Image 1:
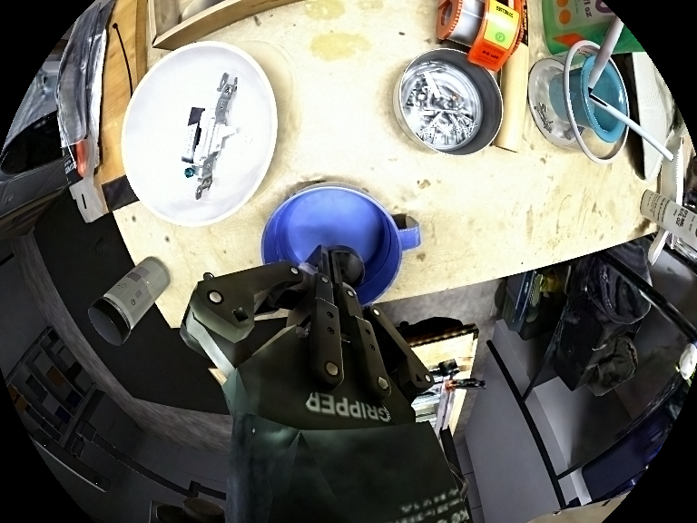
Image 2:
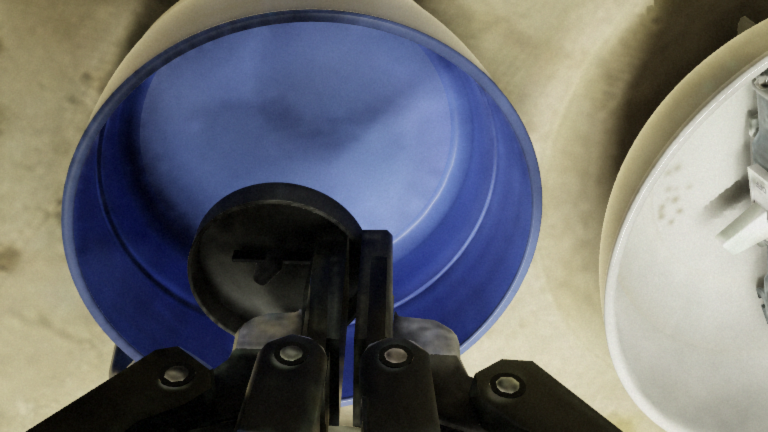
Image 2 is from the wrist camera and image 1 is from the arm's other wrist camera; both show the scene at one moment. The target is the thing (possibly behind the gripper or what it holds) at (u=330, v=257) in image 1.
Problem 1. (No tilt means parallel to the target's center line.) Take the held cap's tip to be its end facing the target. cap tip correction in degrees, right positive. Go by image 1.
6
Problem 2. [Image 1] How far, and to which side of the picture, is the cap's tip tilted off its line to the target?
6° to the left
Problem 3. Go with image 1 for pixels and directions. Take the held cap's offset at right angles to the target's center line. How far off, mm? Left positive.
-5.3 mm
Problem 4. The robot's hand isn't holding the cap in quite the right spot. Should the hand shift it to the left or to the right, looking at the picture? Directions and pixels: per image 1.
It should shift it to the left.
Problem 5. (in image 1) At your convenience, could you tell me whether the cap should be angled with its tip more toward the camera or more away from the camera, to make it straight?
Away
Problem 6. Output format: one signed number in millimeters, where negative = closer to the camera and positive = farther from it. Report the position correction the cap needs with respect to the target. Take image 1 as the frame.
-4.1
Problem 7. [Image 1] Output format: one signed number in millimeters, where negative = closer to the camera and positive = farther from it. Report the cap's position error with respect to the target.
4.1
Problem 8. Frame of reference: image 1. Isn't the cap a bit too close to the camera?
No
